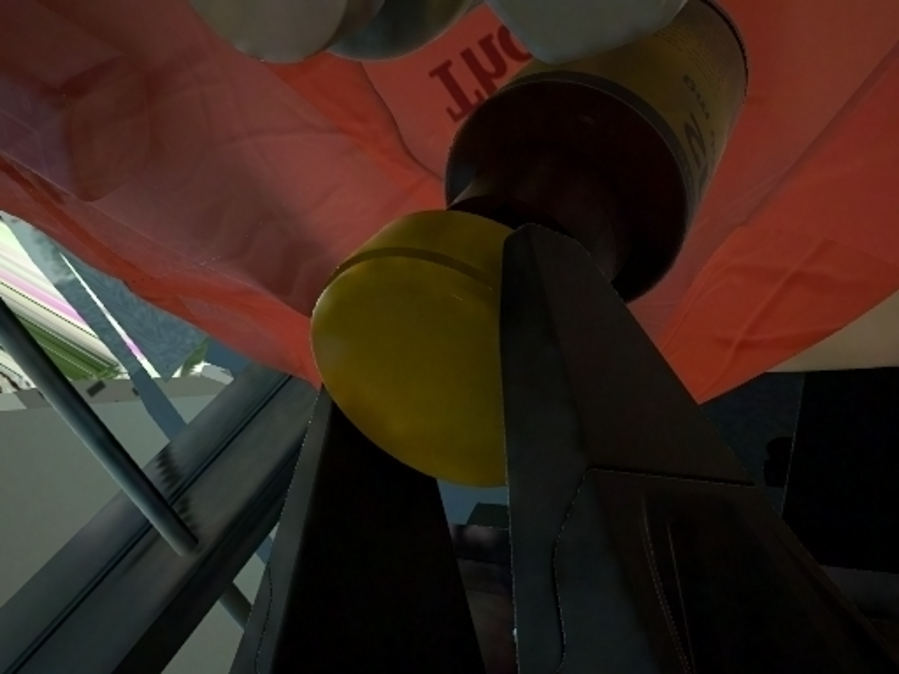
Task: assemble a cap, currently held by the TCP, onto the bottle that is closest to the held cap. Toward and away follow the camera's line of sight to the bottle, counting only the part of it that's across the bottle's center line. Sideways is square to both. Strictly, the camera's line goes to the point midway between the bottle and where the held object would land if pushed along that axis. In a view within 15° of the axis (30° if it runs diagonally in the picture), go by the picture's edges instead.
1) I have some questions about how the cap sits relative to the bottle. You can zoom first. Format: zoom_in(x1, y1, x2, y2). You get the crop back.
zoom_in(220, 20, 690, 490)
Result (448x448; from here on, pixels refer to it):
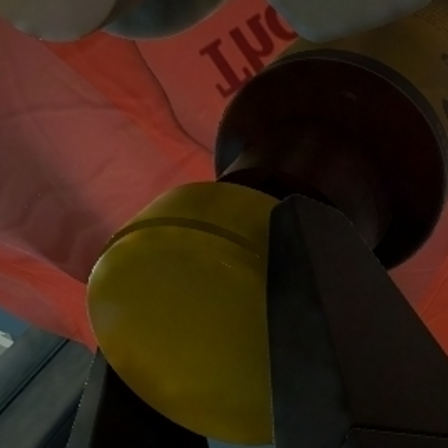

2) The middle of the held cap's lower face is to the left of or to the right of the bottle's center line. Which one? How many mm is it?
0.2 mm right

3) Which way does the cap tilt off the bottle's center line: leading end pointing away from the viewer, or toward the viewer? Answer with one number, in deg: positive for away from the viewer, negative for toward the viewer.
-0.5

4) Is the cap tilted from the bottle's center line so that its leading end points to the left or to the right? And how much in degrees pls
0.5° left

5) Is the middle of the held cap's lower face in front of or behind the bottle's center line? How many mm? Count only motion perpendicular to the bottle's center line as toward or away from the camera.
3.4 mm in front

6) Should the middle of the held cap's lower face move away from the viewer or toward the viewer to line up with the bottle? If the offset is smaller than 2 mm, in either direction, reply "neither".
away

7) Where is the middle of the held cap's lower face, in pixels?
[239, 293]

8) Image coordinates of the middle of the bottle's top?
[272, 247]

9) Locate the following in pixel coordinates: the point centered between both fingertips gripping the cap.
[208, 273]

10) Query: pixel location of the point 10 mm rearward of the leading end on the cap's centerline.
[211, 333]

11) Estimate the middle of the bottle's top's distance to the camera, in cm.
12.0 cm

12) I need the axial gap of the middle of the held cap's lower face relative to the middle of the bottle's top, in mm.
17.7

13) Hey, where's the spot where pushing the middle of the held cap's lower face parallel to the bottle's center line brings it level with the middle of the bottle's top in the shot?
[282, 235]

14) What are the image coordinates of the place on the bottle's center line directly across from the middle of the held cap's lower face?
[229, 305]
